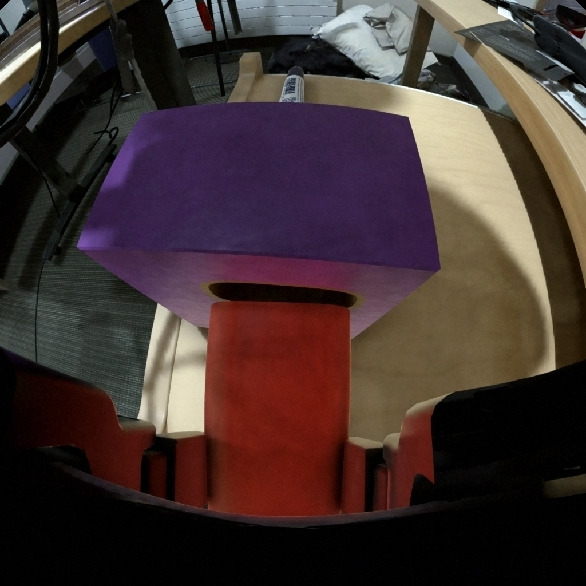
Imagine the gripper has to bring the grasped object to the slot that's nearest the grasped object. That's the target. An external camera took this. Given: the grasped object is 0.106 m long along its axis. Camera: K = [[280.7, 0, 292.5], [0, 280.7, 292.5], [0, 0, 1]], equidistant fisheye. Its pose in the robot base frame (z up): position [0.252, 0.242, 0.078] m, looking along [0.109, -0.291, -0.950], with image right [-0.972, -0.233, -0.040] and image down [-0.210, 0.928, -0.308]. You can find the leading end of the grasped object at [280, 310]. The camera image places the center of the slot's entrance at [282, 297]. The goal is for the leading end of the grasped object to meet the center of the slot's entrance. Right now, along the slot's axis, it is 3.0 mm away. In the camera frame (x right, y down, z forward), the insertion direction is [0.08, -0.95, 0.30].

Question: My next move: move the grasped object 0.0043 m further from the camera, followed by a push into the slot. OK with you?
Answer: Not yet. That move goes the wrong way. Swing the grasped object's rear end 3.1° to the left, pivoting on its leading end. Move the grasped object 0.0043 m nearer to the camera. Then push it straight in.
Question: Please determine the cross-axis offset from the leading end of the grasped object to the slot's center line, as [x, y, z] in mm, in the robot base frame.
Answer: [-0.6, -0.1, 4.2]
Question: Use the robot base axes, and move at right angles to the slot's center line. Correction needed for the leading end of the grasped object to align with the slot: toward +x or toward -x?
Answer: -x
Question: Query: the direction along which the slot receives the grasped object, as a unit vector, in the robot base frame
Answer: [0.15, -0.99, 0.00]
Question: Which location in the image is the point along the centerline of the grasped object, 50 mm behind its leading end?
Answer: [275, 475]
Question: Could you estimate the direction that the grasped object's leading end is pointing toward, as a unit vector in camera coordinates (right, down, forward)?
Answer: [0.02, -0.94, 0.33]
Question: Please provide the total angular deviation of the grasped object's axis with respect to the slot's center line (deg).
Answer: 3.6°
